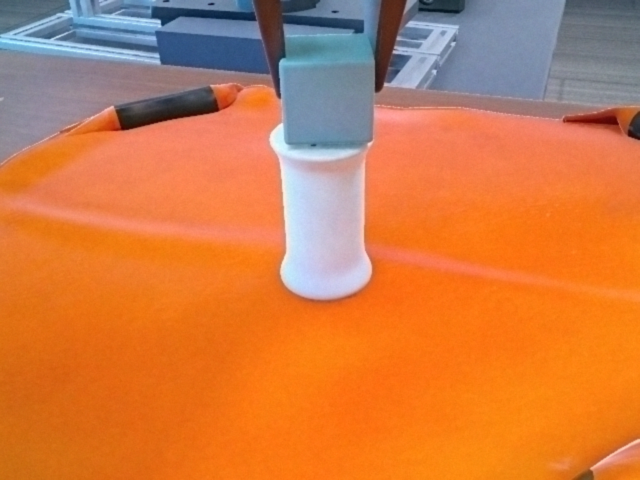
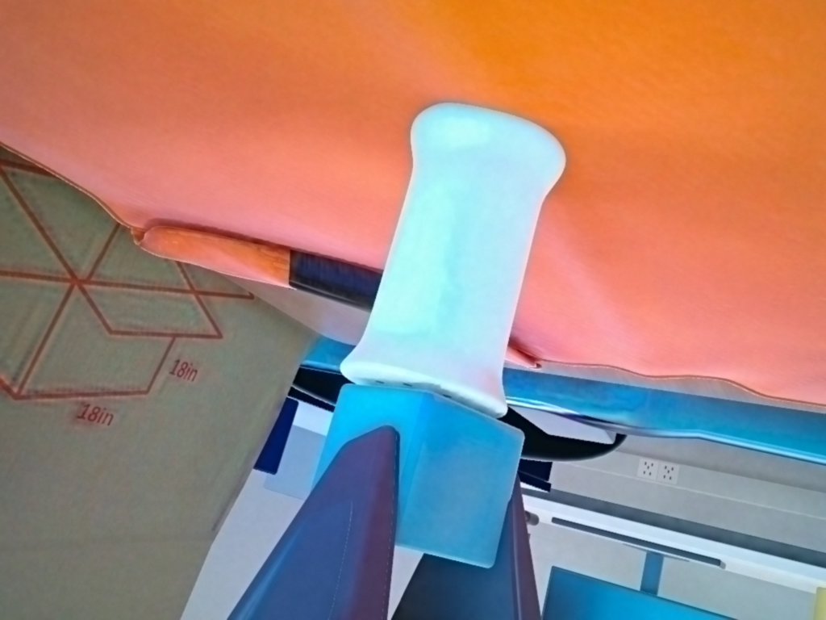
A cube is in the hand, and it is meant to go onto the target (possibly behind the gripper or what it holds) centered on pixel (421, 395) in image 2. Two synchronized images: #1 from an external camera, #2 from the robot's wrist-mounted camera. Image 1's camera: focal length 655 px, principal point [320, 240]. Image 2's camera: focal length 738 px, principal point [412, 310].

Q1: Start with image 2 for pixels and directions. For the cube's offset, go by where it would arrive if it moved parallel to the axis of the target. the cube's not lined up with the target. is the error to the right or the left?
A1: to the right
